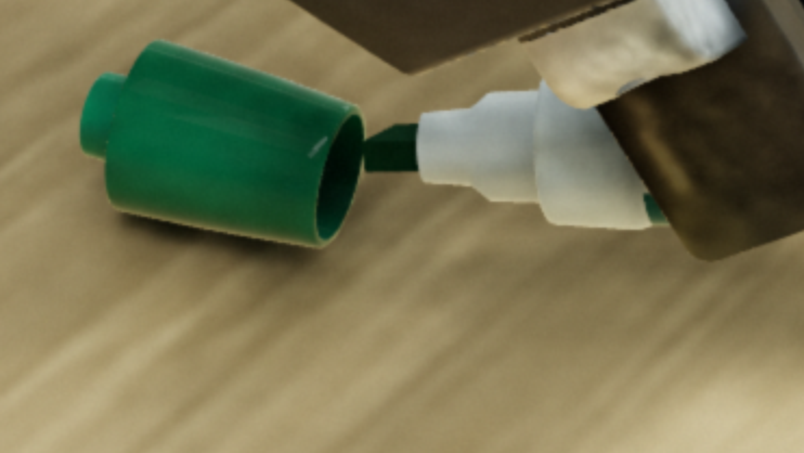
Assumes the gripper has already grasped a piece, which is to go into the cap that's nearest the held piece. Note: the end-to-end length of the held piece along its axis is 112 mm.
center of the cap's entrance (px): [340, 177]
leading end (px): [366, 151]
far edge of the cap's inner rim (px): [357, 181]
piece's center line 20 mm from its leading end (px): [555, 149]
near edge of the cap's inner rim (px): [322, 172]
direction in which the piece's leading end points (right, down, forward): [-0.97, 0.01, 0.25]
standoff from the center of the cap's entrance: 4.3 mm
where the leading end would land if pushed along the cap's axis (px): [327, 141]
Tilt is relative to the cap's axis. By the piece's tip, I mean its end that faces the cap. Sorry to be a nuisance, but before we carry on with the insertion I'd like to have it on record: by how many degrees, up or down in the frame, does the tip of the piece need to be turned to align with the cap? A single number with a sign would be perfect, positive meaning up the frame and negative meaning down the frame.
+15°
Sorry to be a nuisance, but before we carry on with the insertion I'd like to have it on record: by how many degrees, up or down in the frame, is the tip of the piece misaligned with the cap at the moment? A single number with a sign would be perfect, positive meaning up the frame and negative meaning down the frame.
-15°
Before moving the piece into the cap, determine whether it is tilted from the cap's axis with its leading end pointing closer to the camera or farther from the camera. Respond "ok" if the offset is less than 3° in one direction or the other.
ok
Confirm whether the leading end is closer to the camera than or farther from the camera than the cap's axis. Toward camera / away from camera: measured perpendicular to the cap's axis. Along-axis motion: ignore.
closer
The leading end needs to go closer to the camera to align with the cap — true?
no
